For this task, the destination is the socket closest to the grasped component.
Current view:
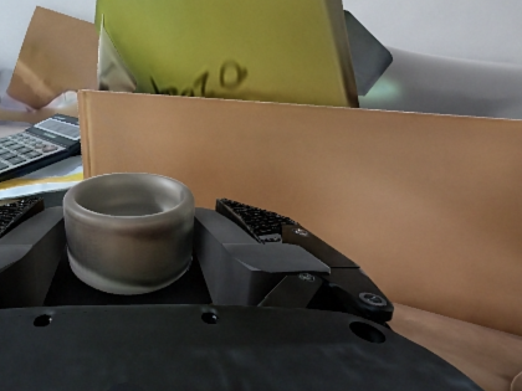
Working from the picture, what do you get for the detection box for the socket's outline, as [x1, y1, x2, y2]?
[72, 225, 192, 294]
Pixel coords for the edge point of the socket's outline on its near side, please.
[133, 294]
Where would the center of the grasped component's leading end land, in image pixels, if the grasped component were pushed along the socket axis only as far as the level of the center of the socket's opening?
[131, 258]
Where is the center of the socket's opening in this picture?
[133, 253]
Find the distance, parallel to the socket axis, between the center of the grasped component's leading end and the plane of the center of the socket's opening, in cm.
0.15 cm
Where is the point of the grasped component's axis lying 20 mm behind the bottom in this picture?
[130, 221]
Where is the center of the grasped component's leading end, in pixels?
[131, 256]
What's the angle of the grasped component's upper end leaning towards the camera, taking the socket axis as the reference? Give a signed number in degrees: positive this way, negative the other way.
0
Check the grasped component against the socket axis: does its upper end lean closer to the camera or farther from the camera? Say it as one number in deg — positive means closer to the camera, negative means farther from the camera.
0
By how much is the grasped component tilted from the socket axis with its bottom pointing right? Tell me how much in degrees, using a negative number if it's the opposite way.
0
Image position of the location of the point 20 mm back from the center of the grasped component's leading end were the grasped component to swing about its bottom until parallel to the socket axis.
[130, 221]
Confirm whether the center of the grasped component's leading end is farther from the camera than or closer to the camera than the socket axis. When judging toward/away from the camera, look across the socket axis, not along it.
Closer
